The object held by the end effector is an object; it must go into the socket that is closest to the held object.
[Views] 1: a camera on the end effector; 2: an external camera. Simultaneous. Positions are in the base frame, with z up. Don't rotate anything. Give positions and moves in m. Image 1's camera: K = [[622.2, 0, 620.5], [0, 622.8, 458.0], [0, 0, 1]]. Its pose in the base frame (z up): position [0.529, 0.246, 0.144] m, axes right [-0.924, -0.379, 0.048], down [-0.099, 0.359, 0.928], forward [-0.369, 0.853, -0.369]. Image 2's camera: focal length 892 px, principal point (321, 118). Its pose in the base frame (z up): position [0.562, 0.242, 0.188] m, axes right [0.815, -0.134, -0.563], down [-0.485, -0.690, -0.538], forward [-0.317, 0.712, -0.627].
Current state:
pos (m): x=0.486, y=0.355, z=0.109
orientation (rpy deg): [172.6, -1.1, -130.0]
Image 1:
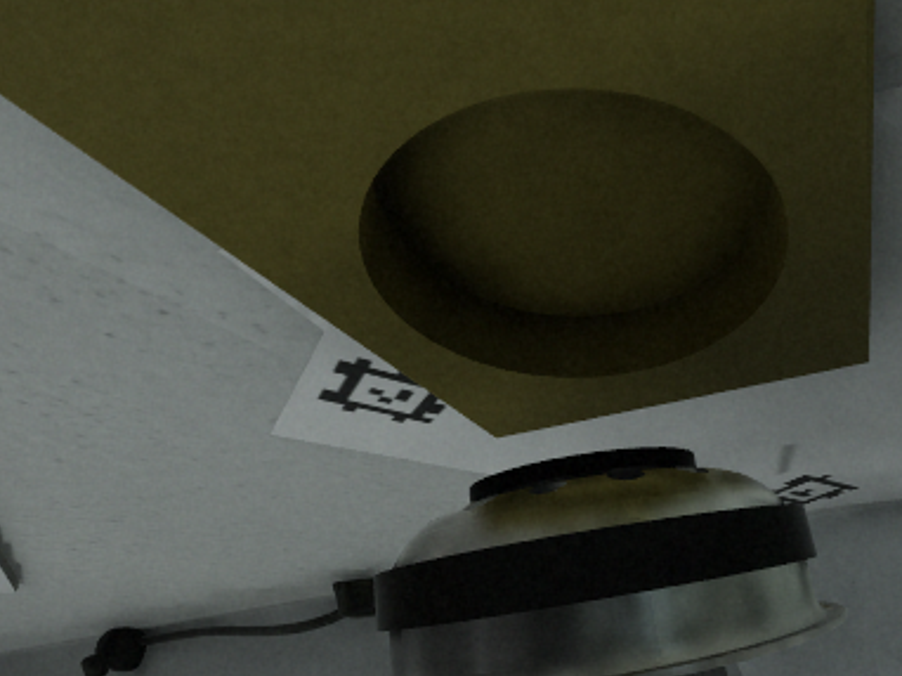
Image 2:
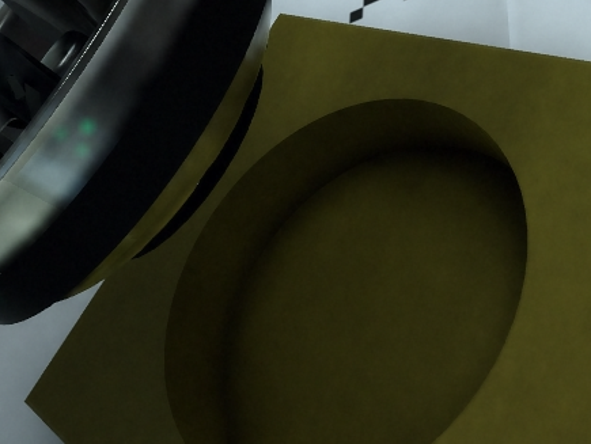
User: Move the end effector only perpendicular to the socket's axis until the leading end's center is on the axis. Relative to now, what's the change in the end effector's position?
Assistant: x=0.002, y=-0.008, z=0.000
